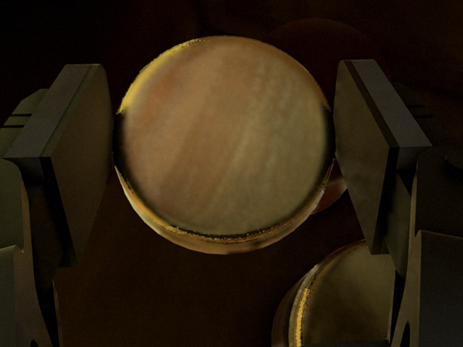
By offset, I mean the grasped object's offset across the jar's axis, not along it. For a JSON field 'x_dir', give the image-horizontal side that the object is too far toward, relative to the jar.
left

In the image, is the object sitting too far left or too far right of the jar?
Left

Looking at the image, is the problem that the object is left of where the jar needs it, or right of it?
It's left of it.

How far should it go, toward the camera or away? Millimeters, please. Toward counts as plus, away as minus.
-34.2 mm
